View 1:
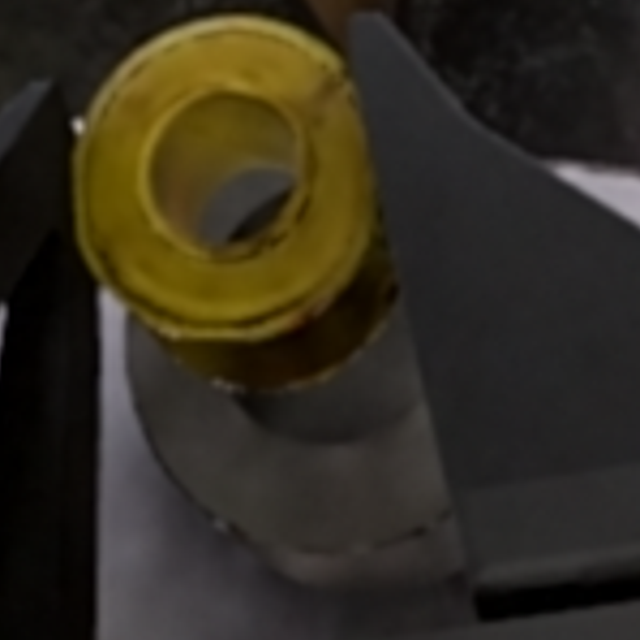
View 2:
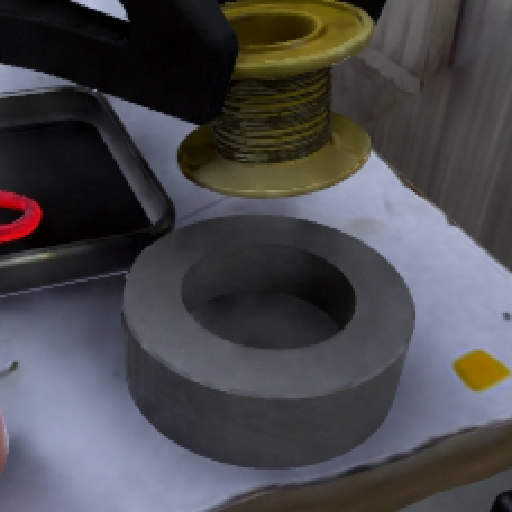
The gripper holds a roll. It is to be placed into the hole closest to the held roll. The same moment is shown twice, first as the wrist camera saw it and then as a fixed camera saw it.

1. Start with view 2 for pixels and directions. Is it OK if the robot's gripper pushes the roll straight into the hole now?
Not yet. Swing the roll's tail end 7.7 deg to the right, pivoting on its bottom. Move the roll 2 mm to the right and 2 mm nearer to the camera. Then guide it straight in.

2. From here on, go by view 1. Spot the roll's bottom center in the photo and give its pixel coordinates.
[263, 233]

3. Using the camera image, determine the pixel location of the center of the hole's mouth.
[327, 303]

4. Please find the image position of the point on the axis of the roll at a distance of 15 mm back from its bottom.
[232, 186]

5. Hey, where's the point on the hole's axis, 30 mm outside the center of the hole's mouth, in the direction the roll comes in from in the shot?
[258, 196]

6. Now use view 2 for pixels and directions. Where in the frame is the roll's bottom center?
[272, 153]

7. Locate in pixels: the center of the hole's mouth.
[268, 291]

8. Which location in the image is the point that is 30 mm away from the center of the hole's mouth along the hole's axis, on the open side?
[283, 144]

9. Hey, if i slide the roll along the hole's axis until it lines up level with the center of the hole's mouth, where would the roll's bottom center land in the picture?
[260, 283]

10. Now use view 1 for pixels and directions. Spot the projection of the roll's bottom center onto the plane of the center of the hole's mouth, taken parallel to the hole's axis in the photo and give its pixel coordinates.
[325, 327]

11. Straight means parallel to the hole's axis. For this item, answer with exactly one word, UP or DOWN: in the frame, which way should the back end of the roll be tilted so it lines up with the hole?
UP

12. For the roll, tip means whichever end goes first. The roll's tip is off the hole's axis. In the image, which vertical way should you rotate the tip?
Down
